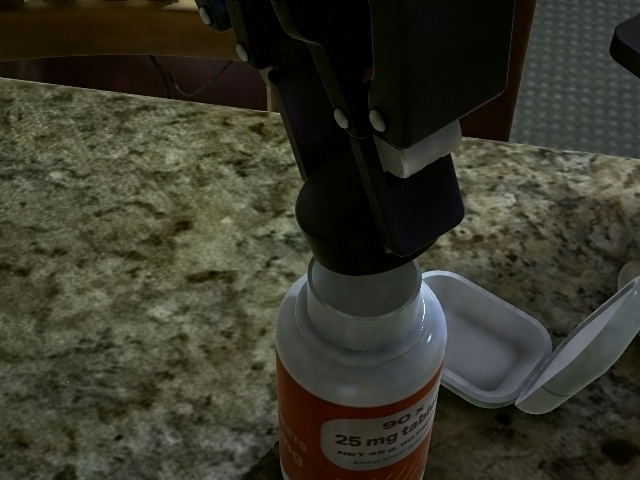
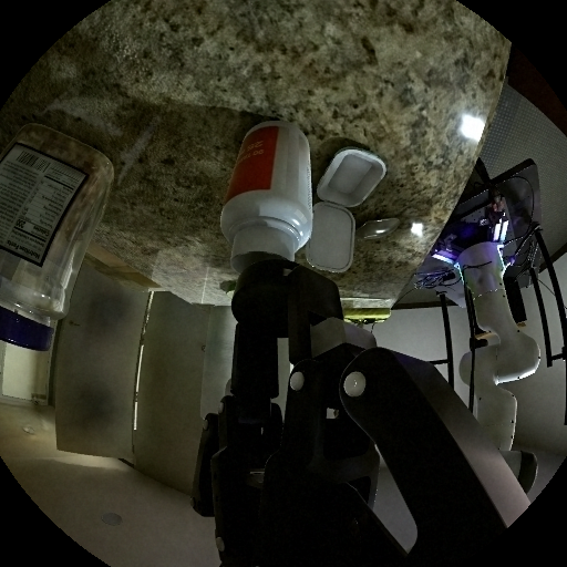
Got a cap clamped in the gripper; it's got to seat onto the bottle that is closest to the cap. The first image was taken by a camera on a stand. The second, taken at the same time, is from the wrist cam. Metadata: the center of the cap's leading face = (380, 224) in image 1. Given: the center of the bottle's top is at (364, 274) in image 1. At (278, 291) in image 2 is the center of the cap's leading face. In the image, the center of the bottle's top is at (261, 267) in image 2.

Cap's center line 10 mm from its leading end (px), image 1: (368, 197)
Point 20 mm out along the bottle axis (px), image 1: (367, 226)
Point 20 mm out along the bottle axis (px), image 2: (258, 306)
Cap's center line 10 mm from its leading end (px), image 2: (276, 307)
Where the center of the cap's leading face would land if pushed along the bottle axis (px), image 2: (279, 268)
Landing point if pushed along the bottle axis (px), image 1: (377, 252)
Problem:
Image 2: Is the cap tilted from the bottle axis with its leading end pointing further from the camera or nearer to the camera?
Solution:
Further
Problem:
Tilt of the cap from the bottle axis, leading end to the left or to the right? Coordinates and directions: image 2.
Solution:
Right
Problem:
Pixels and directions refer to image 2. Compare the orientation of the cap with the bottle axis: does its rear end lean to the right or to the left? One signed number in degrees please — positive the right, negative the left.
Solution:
-2
